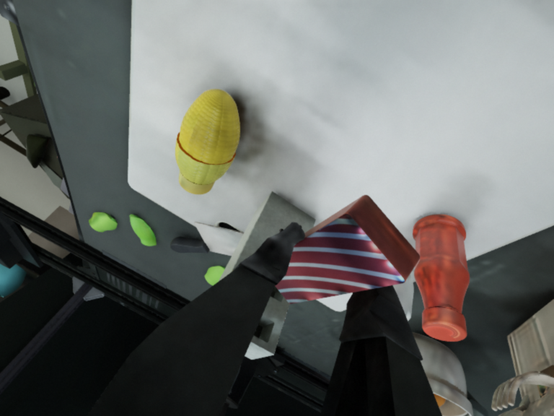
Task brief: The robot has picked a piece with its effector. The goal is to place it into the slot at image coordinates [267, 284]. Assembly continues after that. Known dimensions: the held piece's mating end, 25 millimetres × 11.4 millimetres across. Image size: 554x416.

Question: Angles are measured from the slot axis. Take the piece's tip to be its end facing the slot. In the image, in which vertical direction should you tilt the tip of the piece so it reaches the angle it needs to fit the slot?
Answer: Down
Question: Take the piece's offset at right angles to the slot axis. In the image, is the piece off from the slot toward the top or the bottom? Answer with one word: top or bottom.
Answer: bottom
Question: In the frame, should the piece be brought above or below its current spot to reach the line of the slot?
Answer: Above
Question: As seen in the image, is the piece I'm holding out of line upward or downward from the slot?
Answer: downward
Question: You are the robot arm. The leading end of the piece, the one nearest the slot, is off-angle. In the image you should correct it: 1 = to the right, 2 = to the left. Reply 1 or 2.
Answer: 2
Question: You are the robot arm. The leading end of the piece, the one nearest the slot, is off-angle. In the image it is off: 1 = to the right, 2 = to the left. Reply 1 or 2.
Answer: 1
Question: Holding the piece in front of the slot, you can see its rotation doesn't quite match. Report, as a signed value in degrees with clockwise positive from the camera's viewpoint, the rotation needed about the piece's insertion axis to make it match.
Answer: -22 degrees
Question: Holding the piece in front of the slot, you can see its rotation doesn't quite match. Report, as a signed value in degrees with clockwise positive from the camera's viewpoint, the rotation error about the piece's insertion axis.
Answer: +22 degrees
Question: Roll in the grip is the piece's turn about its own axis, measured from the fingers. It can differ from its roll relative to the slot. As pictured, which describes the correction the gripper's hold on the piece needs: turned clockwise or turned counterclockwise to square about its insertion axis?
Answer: It needs to be turned counterclockwise.
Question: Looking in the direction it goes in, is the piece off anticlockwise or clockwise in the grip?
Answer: clockwise
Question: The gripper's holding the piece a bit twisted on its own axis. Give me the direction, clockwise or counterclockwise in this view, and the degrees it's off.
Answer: Clockwise, 21°
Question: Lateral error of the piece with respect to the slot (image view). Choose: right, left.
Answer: Left
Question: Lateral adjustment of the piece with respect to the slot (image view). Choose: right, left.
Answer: Right
